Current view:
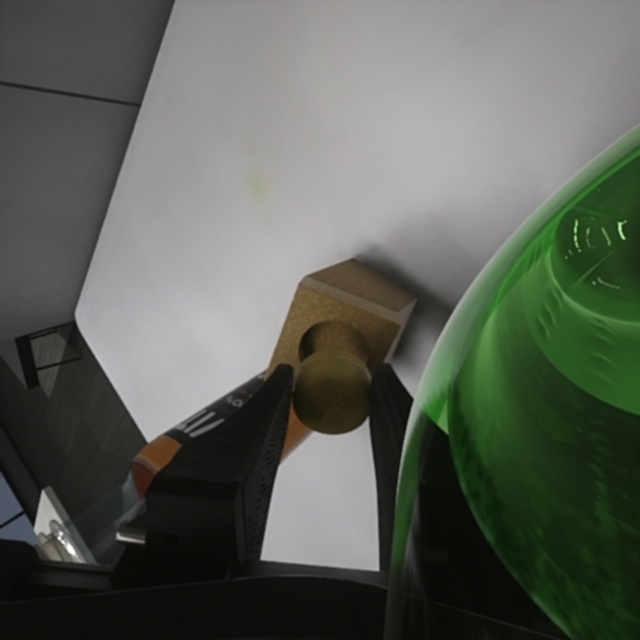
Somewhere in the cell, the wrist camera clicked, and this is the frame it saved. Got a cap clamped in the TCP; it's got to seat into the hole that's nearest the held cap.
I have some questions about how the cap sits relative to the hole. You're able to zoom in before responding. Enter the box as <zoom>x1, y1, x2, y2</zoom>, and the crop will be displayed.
<zoom>260, 240, 440, 420</zoom>
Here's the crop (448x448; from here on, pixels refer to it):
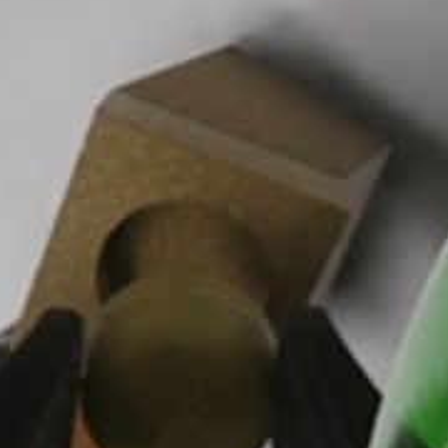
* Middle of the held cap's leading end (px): [181, 350]
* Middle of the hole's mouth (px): [181, 281]
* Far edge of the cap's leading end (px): [167, 419]
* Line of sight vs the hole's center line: 24°
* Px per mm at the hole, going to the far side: 4.6
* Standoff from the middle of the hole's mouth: 27.8 mm
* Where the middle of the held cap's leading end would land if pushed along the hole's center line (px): [192, 282]
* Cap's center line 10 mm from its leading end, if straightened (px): [176, 380]
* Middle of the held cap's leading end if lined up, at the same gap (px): [168, 348]
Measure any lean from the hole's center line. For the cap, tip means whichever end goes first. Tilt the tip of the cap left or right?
Right
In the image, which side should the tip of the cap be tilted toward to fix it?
Right
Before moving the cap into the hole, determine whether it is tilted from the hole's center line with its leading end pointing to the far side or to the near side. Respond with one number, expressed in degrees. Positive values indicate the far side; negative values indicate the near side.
-9
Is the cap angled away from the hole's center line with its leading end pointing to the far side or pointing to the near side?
Near side
